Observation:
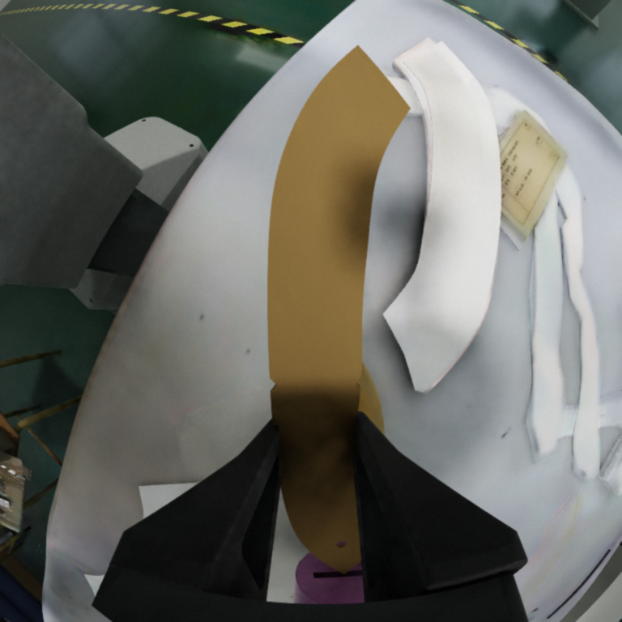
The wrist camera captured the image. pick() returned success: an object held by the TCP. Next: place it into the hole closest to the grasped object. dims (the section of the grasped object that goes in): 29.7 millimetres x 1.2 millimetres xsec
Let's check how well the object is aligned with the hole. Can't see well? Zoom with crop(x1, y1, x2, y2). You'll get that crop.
crop(240, 402, 460, 622)
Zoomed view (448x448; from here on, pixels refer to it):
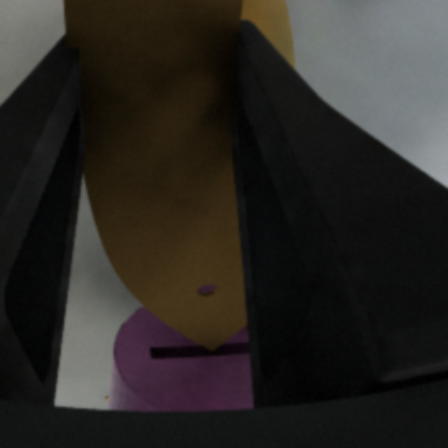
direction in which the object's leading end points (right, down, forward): [0.00, 0.98, 0.18]
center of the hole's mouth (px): (212, 350)
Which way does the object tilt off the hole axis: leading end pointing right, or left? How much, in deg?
right, 2 degrees
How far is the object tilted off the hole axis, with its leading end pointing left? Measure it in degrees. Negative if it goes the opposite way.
-2
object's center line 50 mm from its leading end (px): (225, 235)
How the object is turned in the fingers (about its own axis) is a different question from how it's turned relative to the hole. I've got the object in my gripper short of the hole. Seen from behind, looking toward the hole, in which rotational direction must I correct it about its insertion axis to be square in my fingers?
Clockwise
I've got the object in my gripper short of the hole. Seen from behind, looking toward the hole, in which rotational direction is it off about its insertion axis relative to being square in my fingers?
Counter-clockwise
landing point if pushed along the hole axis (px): (210, 357)
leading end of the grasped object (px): (211, 349)
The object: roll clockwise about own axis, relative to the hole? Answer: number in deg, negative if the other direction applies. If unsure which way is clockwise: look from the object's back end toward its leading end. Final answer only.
-1
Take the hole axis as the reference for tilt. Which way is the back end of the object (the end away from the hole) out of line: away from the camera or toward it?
Toward it
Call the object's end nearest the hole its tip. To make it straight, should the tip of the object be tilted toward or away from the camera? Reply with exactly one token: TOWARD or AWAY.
TOWARD
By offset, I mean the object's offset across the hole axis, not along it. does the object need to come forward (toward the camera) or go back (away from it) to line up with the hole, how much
back, 2.9 mm
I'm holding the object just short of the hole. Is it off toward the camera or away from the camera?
It's off toward the camera.
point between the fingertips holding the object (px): (158, 52)
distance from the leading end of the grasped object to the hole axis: 2.9 mm
